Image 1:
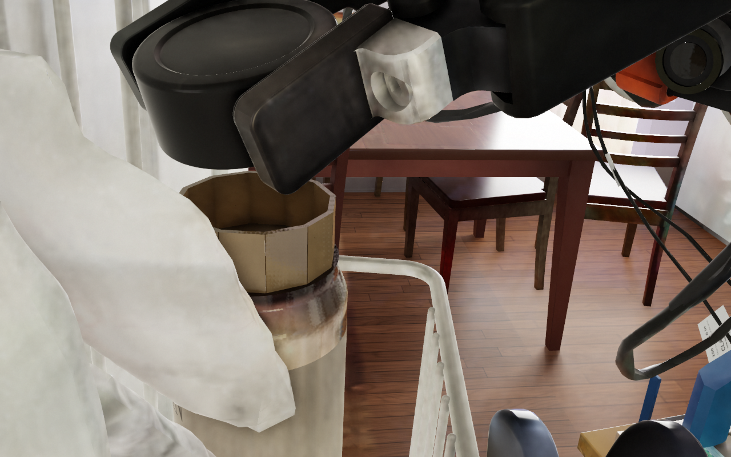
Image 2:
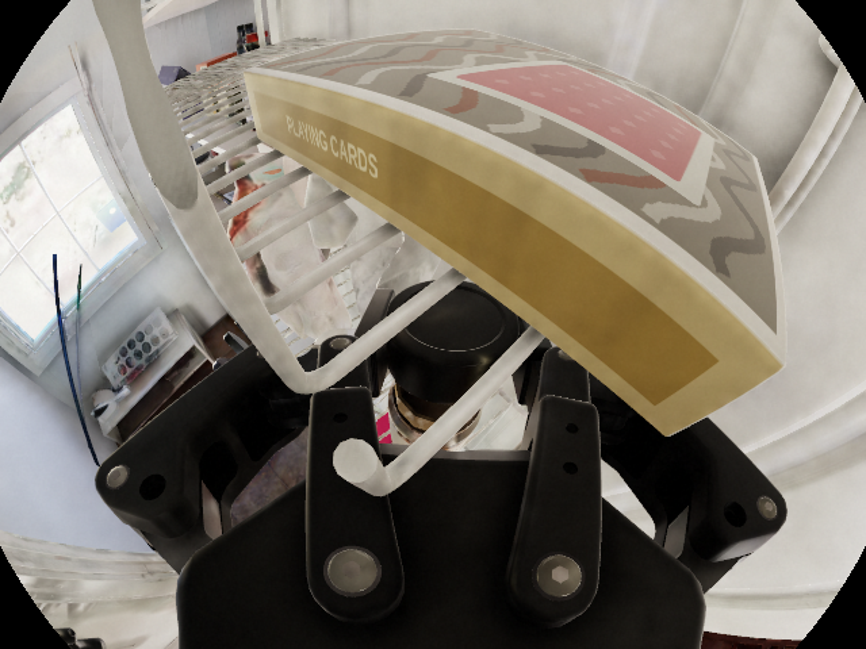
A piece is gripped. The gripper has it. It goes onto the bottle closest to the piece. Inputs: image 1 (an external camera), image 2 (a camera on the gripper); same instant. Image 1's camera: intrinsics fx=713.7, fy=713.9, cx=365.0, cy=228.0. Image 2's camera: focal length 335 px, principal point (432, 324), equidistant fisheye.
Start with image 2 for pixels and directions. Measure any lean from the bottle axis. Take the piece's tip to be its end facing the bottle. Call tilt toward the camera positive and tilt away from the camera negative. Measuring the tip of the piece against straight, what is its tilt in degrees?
+16°
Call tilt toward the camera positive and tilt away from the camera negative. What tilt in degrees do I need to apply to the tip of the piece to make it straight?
-16°
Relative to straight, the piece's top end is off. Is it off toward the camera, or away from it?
away
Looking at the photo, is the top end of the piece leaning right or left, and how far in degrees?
Left, 6°
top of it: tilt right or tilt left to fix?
right
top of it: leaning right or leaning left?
left
